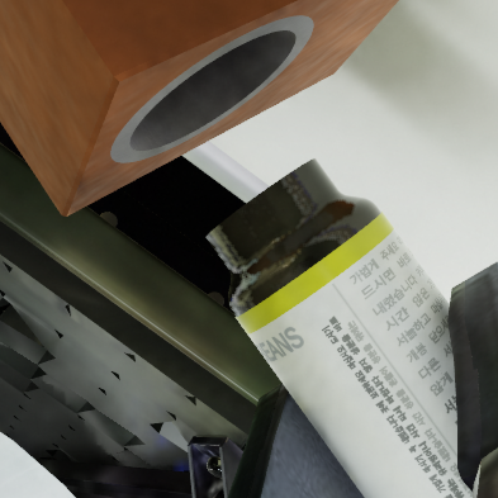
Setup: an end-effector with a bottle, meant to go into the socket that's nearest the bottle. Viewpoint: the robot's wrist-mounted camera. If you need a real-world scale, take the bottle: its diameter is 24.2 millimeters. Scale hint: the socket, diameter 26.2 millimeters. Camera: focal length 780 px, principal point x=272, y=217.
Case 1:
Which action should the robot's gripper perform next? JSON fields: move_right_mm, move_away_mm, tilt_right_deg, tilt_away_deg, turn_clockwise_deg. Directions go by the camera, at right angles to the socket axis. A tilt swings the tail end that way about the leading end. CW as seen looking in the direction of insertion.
{"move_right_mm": 2.8, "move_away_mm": -2.8, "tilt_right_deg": -2, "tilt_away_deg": -2, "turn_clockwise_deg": 0}
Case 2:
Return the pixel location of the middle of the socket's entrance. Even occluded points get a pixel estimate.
x=214, y=93
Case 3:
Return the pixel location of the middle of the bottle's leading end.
x=260, y=198
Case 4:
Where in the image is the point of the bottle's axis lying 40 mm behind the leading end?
x=436, y=441
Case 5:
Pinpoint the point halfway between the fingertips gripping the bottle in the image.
x=409, y=384
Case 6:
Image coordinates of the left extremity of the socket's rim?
x=133, y=149
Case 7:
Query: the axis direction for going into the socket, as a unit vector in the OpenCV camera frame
[-0.56, -0.82, 0.07]
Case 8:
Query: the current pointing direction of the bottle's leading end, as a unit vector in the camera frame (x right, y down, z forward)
[-0.59, -0.81, 0.03]
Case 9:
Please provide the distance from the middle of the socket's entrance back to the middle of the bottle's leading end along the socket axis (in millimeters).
15 mm
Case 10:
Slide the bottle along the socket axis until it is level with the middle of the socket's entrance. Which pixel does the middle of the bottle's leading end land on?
x=200, y=109
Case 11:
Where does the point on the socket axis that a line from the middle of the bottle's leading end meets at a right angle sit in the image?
x=276, y=184
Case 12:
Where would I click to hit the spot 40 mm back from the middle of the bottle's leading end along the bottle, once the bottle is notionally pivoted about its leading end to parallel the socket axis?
x=431, y=449
